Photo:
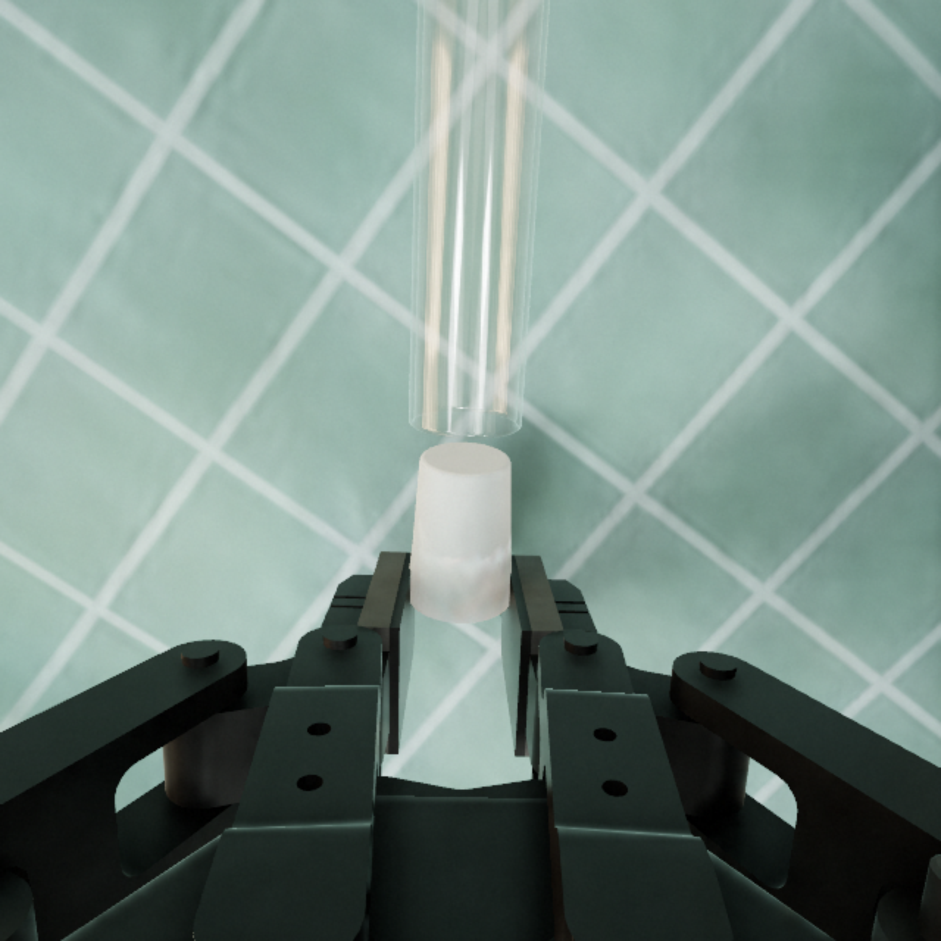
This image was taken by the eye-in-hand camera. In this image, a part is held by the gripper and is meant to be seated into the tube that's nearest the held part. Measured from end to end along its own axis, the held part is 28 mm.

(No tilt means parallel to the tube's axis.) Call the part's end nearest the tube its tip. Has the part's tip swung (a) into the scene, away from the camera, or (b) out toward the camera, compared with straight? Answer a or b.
b
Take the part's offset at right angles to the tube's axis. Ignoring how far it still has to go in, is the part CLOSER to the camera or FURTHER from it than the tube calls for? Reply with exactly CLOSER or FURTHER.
CLOSER
